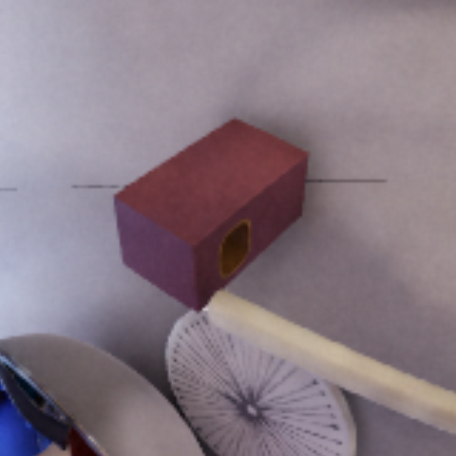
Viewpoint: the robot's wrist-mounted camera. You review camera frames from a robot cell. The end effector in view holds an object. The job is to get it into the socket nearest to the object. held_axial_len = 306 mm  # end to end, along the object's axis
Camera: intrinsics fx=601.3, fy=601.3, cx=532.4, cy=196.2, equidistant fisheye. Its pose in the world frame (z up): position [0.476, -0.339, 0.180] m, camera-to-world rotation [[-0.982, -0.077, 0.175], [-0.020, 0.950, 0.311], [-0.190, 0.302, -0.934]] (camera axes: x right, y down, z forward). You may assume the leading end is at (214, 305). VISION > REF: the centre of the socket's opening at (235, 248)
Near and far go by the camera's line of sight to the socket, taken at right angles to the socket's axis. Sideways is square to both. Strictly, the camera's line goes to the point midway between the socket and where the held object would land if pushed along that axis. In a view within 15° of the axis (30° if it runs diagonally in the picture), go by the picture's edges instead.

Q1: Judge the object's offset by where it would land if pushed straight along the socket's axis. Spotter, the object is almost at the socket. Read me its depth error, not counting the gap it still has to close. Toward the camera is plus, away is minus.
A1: +7.5 mm
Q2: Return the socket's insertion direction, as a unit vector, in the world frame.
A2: [0.94, -0.35, 0.00]
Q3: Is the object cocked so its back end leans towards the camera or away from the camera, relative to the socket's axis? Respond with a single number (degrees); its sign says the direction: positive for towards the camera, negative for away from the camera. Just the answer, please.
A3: -1
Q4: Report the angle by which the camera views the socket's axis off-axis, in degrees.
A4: 63
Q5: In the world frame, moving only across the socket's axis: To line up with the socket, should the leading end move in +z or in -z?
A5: -z
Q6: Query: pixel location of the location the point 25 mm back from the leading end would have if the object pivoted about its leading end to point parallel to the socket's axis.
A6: (283, 345)
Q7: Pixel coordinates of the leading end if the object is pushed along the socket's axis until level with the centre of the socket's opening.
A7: (198, 295)
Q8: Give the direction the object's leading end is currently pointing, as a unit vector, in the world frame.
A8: [0.95, -0.30, 0.07]
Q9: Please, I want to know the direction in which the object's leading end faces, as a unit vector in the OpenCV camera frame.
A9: [-0.94, -0.33, 0.01]
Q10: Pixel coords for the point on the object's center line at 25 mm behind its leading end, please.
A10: (287, 339)
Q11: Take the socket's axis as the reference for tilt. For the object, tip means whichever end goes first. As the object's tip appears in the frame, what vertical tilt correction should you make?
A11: Tip tilted up
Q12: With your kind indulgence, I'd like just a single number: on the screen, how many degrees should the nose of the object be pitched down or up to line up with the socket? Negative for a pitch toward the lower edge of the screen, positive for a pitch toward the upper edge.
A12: +5°
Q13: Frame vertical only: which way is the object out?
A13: Toward the bottom
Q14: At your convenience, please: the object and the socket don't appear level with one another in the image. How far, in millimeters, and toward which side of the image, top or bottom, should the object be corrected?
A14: Toward the top, 18.3 mm
